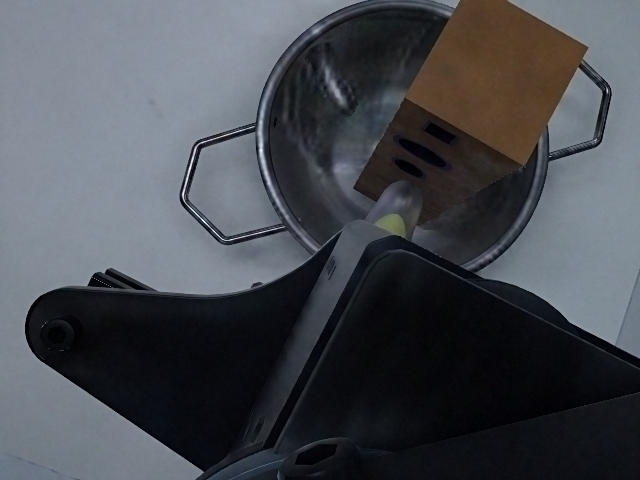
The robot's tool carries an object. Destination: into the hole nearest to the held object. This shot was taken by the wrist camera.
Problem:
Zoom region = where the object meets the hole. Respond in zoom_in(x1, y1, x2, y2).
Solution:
zoom_in(360, 90, 490, 220)
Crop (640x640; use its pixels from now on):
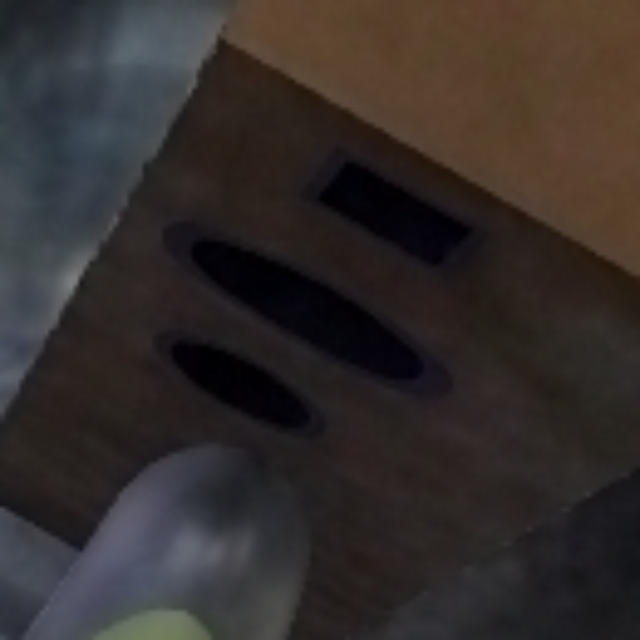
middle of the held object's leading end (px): [257, 454]
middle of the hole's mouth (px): [307, 309]
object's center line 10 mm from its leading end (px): [167, 622]
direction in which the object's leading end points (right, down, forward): [0.47, -0.88, 0.01]
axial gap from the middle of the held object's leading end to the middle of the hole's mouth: 6 mm
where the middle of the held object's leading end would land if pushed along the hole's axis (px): [316, 349]
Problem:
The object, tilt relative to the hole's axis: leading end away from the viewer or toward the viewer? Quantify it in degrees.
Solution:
6° toward
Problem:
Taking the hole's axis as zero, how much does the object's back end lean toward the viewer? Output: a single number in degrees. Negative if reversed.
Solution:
-6
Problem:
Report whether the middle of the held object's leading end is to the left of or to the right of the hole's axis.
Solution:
right
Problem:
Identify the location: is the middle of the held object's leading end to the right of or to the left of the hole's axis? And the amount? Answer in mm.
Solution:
1 mm right
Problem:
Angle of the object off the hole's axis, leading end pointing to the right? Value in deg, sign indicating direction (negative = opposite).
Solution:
-1
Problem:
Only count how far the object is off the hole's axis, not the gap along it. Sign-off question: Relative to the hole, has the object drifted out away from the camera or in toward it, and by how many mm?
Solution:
Out away from the camera, 5 mm
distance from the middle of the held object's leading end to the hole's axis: 5 mm
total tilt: 7°
